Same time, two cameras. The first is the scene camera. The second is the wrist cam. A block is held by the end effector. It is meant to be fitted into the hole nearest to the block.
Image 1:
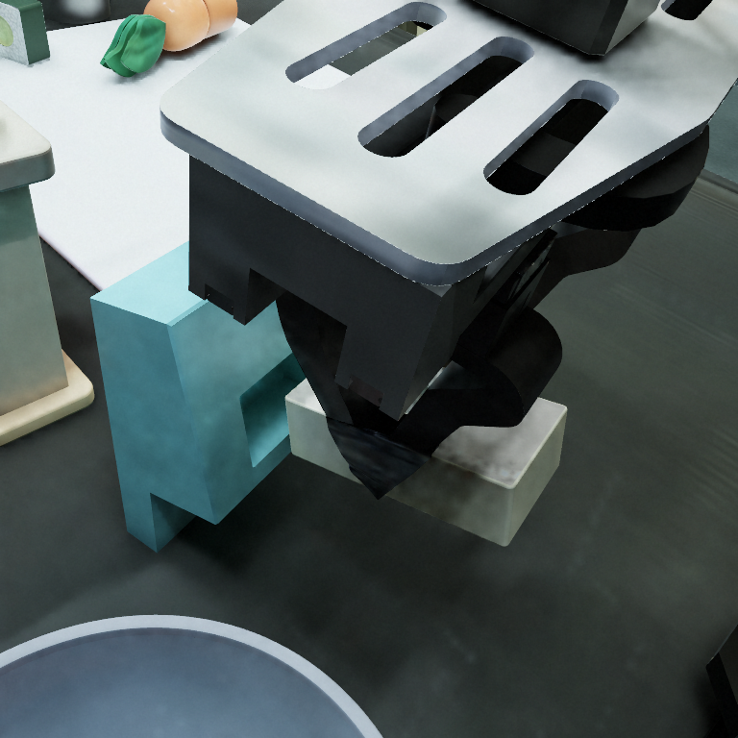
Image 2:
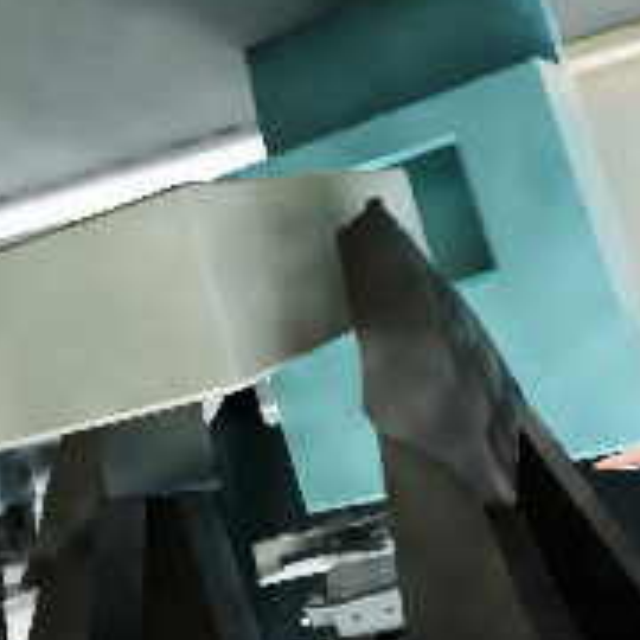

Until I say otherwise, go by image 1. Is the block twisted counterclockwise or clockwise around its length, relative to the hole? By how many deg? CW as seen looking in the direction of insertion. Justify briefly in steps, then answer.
Across its leading end, its midline runs from (318, 365) to (323, 421)
Matched to the hole, that would run from (318, 365) to (324, 420)
So it's rolled about 1° clockwise
Answer: clockwise, 1 degree

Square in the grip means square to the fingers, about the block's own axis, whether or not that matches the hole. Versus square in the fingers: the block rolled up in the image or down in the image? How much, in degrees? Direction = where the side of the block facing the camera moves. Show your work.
Across its leading end, its midline runs from (318, 365) to (323, 421)
Square in the fingers, that would run from (316, 367) to (325, 419)
So it's rolled about 6° up in the image
Answer: up, 6 degrees

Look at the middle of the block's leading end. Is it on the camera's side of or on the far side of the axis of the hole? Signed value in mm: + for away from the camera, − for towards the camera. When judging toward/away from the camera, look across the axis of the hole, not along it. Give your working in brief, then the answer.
Image 1: leading end at (321, 394), hole at (289, 394)
Image 2: leading end at (334, 252), hole at (373, 237)
Let g be the gap along the axis, d the offset away from image 1's camera, and s the offset downward in image 1
s ≈ -3.5 mm
In image 1 it looks 8.8 mm out along the axis: 0.85 g + 0.53 d = 8.8
In image 2 it looks 0.5 mm across the axis (down is positive): -0.69 d - 0.72 s = 0.5
Solving: g = 8.5 mm, d = 2.9 mm
Answer: 2.9

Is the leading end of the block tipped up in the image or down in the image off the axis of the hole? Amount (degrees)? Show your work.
Leading end at (321, 394)
50 mm back along its center line: (471, 450)
If it were straight, that would be at (472, 447)
The difference has a component of 3.3 px down in the image
At about 3.71 px/mm, that's 3.3 / 3.71 = 0.9 mm
Its tail end leans asin(0.9 / 50) = 1° that way, so its leading end points up in the image
Answer: up, 1 degree

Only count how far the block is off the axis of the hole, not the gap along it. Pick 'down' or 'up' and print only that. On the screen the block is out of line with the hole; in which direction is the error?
up

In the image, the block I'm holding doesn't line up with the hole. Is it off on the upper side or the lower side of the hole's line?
upper
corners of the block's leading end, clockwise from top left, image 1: (281, 396), (352, 337), (355, 391), (289, 453)
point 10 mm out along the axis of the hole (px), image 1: (316, 404)
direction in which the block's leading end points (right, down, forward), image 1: [-0.84, -0.29, 0.46]
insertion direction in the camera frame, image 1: [-0.85, -0.27, 0.46]
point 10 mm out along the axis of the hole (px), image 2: (352, 244)
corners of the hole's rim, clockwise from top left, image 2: (259, 201), (453, 132), (500, 277), (300, 334)
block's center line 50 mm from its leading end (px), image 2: (173, 297)
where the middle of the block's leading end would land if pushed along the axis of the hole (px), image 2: (352, 246)
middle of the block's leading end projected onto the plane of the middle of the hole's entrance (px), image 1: (298, 385)
